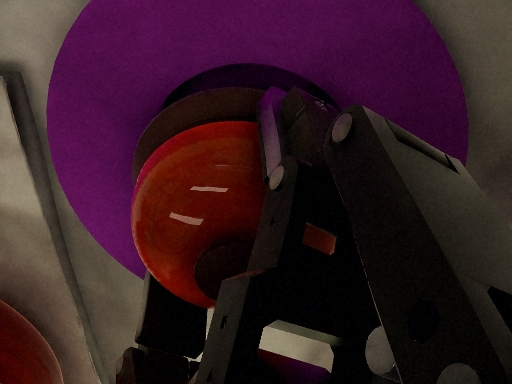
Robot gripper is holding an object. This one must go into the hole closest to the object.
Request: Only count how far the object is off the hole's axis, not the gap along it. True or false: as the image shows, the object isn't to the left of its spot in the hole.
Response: False

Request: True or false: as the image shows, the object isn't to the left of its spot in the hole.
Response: False

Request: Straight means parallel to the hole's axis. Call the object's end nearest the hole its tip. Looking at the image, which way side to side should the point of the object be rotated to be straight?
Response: Right

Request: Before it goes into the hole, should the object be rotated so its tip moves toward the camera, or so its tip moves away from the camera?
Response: It should be rotated so its tip moves away from the camera.

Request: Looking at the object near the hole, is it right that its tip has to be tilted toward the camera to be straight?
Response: No

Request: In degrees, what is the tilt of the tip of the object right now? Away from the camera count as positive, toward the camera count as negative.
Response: -4.5°

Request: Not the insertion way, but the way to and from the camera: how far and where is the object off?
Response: 4.0 mm too far from the camera

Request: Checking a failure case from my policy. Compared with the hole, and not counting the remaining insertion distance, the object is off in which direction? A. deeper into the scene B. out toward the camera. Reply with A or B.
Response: A
